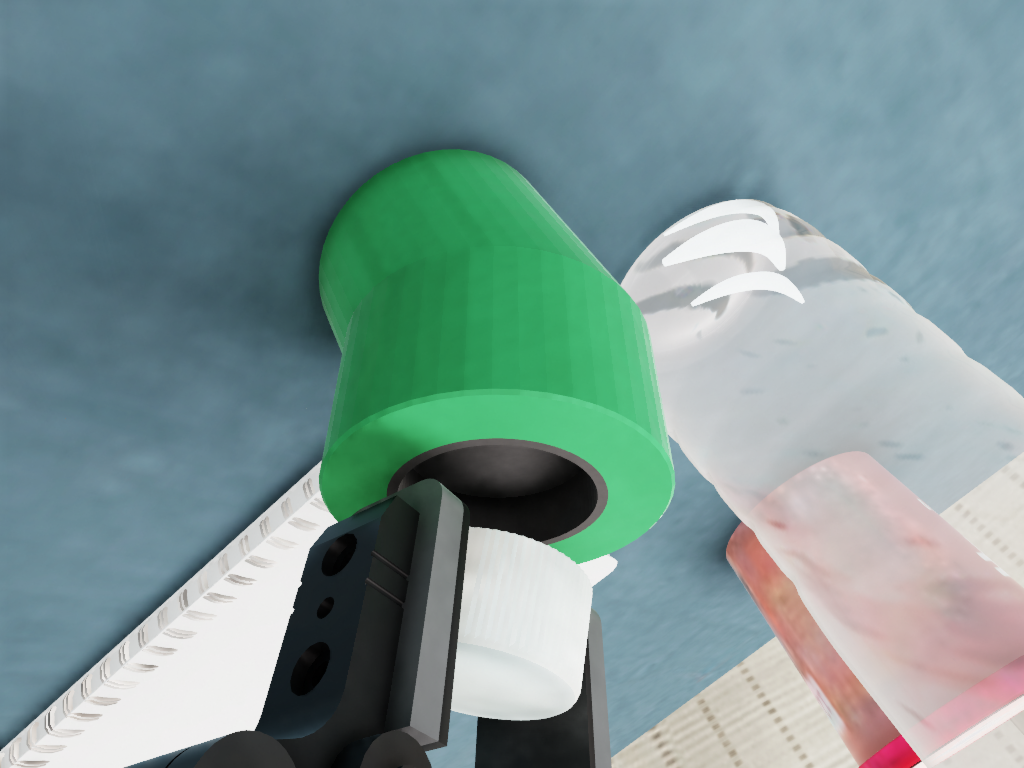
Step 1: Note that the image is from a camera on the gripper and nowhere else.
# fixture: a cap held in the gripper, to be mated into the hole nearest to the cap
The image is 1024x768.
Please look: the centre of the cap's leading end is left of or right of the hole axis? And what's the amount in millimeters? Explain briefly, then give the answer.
Leading end at [494, 577], hole at [497, 501]
Gap along the axis ≈ 12.5 mm
Pushed straight in, it lands at [495, 511]
Its miss has a component of 2.6 px left
Scale that way ≈ 5.68 px/mm
Offset = 2.6 / 5.68 = 0.5 mm
Answer: left, 0.5 mm
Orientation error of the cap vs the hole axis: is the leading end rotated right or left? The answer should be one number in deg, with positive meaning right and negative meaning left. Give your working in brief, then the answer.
Leading end at [494, 577]
10 mm back along its center line: [482, 635]
If it were straight, that would be at [493, 637]
The difference has a component of 11.1 px left
At about 6.33 px/mm, that's 11.1 / 6.33 = 1.8 mm
Its rear end leans asin(1.8 / 10) = 10° that way, so its leading end points right
Answer: 10
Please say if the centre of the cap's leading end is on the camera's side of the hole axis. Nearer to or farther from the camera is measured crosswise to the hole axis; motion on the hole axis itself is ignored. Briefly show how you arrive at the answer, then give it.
Leading end at [494, 577], hole at [497, 501]
Gap along the axis ≈ 12.5 mm
Pushed straight in, it lands at [495, 511]
Its miss has a component of 9.8 px away from the camera
Scale that way ≈ 2.83 px/mm
Offset = 9.8 / 2.83 = 3.5 mm
Answer: no
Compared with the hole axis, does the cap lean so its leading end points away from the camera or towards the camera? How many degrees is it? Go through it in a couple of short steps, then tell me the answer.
Leading end at [494, 577]
10 mm back along its center line: [482, 635]
If it were straight, that would be at [493, 637]
The difference has a component of 0.7 px towards the camera
At about 2.26 px/mm, that's 0.7 / 2.26 = 0.3 mm
Its rear end leans asin(0.3 / 10) = 2° that way, so its leading end points away from the camera
Answer: away, 2°
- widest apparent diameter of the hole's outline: 201 px
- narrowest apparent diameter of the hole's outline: 101 px
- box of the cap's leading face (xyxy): [398, 525, 592, 620]
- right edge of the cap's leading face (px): [592, 593]
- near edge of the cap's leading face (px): [495, 527]
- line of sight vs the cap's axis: 65°
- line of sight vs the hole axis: 60°
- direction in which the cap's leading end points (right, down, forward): [0.17, -0.74, 0.65]
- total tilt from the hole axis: 10°
